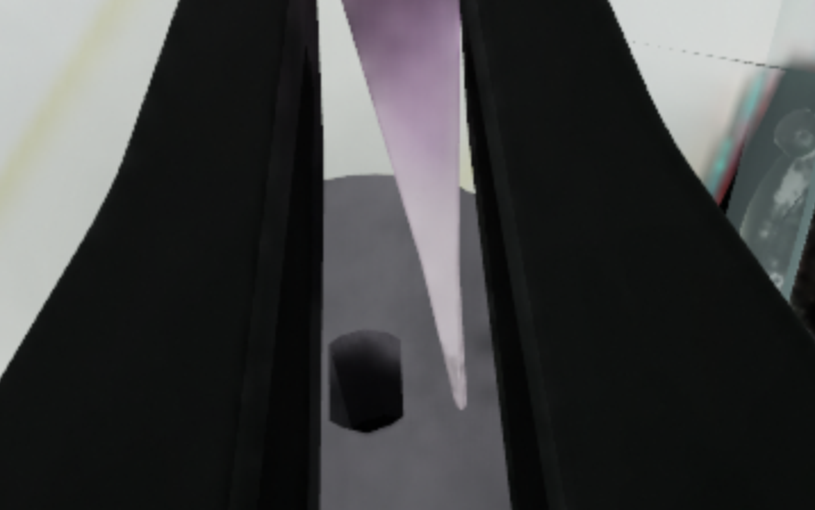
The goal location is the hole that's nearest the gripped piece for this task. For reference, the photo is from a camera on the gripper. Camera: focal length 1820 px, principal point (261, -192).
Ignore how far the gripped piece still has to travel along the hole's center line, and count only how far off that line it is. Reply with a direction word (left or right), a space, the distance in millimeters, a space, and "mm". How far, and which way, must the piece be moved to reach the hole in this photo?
left 8.4 mm
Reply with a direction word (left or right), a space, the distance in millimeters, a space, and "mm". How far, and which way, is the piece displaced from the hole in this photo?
right 8.4 mm
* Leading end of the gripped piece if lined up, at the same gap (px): (362, 370)
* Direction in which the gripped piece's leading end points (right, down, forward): [0.15, 0.73, 0.67]
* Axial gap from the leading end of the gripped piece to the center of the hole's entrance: 2.0 mm
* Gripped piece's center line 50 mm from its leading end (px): (405, 17)
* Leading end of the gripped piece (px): (459, 379)
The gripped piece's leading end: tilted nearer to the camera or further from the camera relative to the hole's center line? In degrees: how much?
Nearer, 4°
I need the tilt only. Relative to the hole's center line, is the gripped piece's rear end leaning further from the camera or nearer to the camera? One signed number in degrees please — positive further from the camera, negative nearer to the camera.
4
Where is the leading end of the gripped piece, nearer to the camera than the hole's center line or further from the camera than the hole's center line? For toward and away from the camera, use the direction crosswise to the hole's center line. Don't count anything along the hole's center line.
Nearer
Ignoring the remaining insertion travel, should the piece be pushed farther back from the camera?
Yes.
